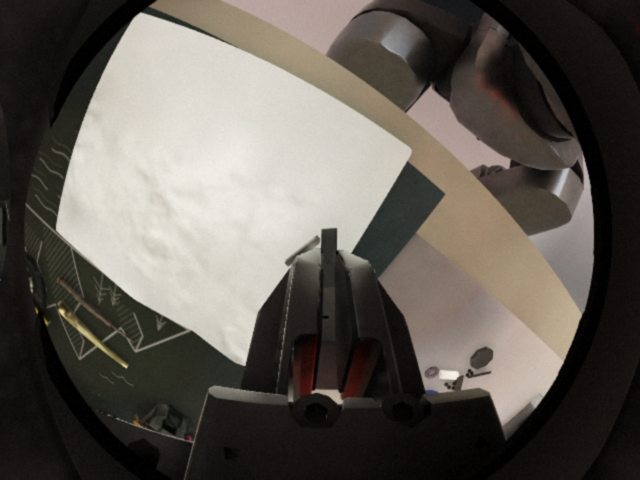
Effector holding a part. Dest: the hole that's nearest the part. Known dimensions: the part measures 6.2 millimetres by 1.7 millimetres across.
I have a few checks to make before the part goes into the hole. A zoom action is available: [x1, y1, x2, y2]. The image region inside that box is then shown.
[260, 180, 450, 370]
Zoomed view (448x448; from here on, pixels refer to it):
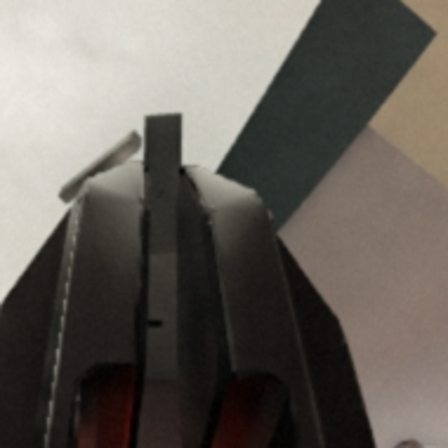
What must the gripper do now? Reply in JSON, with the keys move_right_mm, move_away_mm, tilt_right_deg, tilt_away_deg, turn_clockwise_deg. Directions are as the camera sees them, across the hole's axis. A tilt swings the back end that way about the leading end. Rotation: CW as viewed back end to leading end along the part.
{"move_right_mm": -2.7, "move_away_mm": 9.4, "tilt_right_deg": 1, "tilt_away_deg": -5, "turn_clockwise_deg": 7}
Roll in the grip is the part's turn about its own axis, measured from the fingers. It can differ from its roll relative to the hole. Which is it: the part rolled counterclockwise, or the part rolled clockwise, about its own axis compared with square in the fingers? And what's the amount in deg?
Unclear from this view: somewhere between 7.0° clockwise and 23.0° counterclockwise. I'd look again from closer, or from another side.
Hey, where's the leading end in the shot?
(161, 252)
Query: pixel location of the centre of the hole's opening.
(143, 323)
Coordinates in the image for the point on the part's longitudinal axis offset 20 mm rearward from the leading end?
(161, 135)
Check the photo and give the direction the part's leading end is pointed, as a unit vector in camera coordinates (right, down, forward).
[0.01, 0.98, 0.21]
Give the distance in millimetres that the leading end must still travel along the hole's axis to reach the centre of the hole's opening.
20.5 mm
